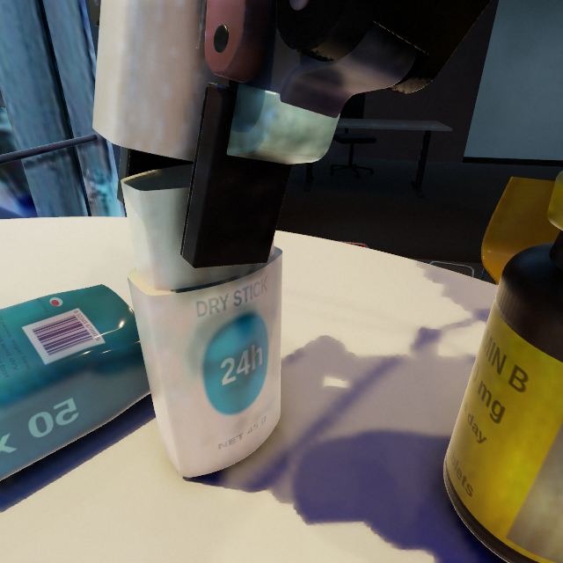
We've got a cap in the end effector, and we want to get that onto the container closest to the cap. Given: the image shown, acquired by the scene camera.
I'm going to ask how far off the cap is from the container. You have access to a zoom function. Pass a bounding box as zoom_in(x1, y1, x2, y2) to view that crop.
zoom_in(30, 0, 340, 310)
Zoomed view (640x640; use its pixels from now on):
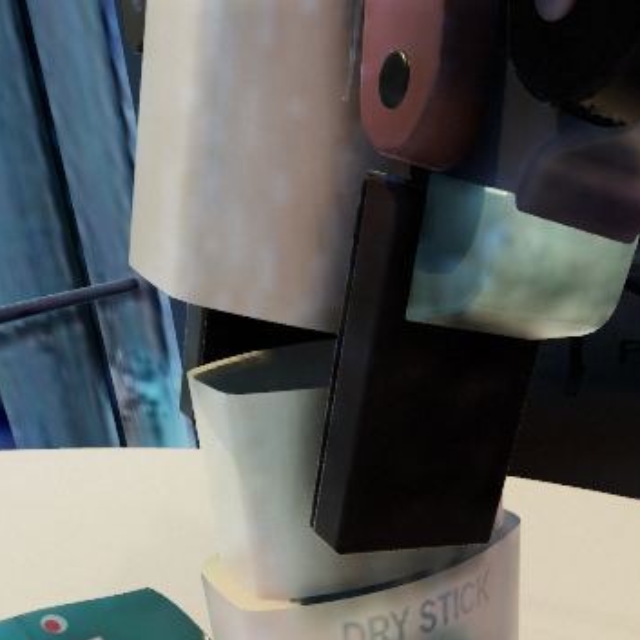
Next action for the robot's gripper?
Tilt the cap's tail end 16° to the left, pivoting on its leading end. Shift the cap 1 mm to the right and 1 mm further from the camera. Then push it straight on.
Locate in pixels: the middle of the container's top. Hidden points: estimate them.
(355, 357)
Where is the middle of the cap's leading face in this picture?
(339, 308)
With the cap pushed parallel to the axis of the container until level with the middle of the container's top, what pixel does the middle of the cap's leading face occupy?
(344, 360)
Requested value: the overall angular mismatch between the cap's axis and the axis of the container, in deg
16
